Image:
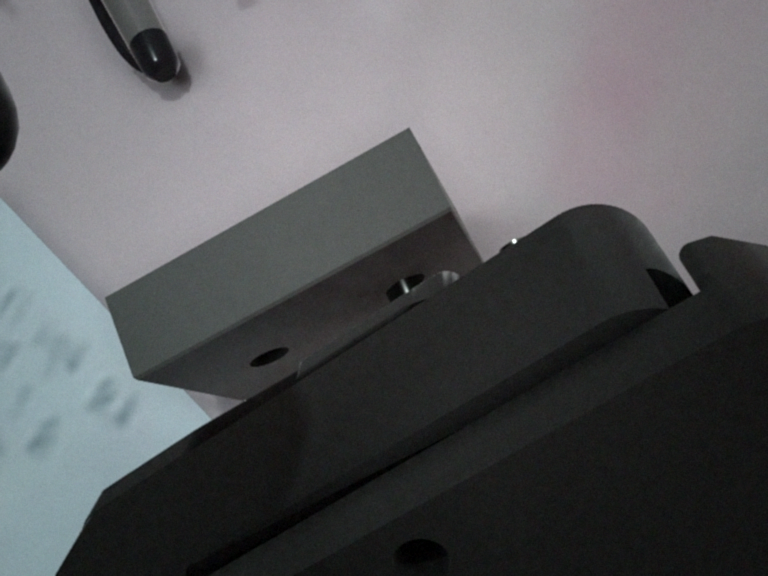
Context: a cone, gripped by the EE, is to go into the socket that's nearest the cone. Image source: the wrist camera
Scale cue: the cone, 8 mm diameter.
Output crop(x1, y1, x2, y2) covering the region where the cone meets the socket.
crop(340, 230, 440, 330)
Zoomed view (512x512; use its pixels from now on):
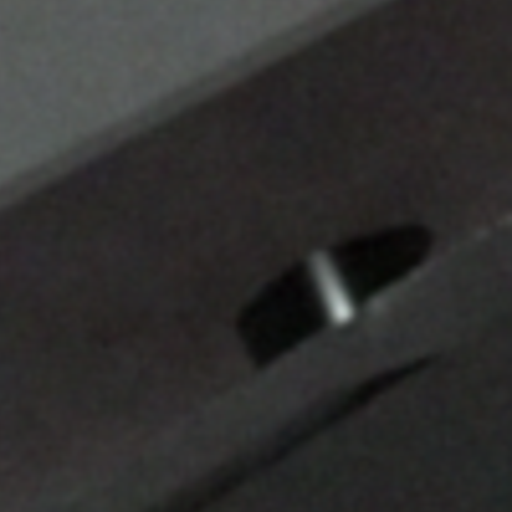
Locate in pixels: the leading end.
(327, 285)
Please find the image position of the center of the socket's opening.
(334, 282)
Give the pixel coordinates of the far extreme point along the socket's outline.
(348, 311)
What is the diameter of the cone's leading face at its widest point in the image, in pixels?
202 px
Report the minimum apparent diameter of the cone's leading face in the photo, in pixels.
81 px
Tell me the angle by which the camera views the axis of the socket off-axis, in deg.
73°
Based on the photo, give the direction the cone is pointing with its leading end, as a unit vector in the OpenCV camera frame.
[-0.40, -0.82, 0.41]
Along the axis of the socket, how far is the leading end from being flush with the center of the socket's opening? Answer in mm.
0.5 mm
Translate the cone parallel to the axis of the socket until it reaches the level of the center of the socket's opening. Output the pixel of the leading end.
(322, 275)
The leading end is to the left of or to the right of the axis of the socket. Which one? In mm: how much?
Left, 0.3 mm
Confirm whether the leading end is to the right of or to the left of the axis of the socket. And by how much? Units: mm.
Left, 0.3 mm
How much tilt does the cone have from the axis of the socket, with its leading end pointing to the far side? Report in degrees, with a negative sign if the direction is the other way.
6
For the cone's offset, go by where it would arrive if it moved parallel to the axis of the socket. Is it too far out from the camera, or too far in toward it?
Too far in toward the camera, 1.5 mm.
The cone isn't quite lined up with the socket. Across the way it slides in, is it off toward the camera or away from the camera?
toward
